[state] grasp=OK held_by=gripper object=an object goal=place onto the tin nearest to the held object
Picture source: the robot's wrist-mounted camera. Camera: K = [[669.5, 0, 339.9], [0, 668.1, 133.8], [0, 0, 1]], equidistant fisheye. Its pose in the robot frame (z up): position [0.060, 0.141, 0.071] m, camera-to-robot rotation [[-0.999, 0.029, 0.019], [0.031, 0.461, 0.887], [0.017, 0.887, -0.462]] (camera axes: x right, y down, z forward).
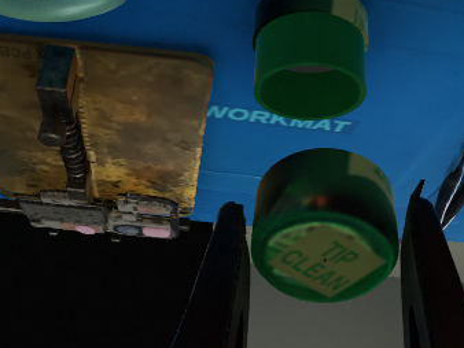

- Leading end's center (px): [324, 203]
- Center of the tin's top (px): [309, 93]
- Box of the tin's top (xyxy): [253, 62, 367, 120]
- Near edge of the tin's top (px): [309, 61]
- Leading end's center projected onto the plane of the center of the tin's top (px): [324, 96]
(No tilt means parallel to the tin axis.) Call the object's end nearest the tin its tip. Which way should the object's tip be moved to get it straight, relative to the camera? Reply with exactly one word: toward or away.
toward
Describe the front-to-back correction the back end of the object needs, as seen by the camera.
Leaning away from the camera
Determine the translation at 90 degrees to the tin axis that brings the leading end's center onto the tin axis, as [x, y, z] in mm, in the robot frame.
[3.2, -1.7, 0.0]
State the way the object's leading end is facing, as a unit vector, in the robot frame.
[0.02, 0.45, -0.89]
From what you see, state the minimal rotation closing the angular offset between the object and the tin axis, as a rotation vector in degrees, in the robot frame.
[-27, 1, 0]
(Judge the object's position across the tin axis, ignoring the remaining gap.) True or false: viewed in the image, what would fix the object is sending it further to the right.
False
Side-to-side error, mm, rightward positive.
3.3 mm
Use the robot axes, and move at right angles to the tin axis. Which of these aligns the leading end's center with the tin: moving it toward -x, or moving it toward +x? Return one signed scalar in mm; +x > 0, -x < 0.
3.2
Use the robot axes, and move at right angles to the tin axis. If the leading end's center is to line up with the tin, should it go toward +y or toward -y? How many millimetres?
1.7 mm -y
